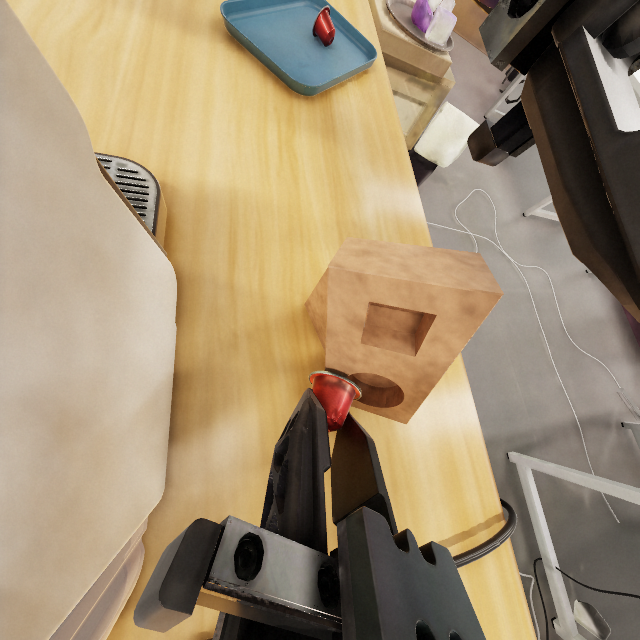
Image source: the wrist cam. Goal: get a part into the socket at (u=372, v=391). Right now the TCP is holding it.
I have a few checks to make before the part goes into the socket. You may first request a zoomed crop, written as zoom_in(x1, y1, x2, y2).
zoom_in(190, 290, 430, 530)
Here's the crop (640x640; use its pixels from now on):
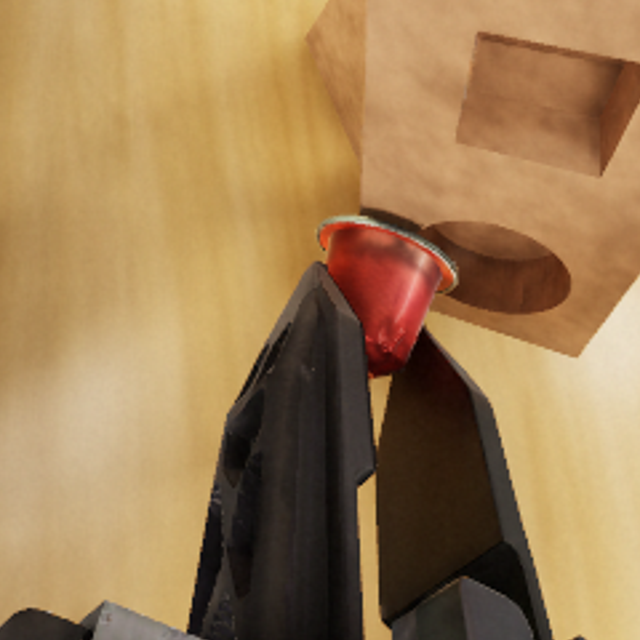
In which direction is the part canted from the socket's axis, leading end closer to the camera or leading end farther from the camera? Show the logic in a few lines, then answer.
If it were straight, the part would be seen about 61° from end-on
It's seen about 67° from end-on
Its rear end leans 67 - 61 = 6° farther from the camera, so its leading end points closer to the camera
=> closer
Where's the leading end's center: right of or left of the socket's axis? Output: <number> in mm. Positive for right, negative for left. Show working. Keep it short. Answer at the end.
Leading end at (385, 254), socket at (485, 270)
Gap along the axis ≈ 3.7 mm
Pushed straight in, it lands at (389, 241)
Its miss has a component of 100.5 px left
Scale that way ≈ 4.1 px/mm
Offset = 100.5 / 4.1 = 24.5 mm
=> -24.5
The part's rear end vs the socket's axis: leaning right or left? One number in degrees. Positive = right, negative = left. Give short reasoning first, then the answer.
Leading end at (385, 254)
10 mm back along its center line: (373, 292)
If it were straight, that would be at (374, 290)
The difference has a component of 0.4 px left
At about 4.21 px/mm, that's 0.4 / 4.21 = 0.1 mm
Its rear end leans asin(0.1 / 10) = 1° that way, so its leading end points right
=> -1
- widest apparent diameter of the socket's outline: 167 px
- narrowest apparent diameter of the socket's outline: 85 px
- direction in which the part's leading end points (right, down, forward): [0.33, -0.72, 0.61]
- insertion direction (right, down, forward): [0.33, -0.63, 0.70]
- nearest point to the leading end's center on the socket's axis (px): (483, 284)
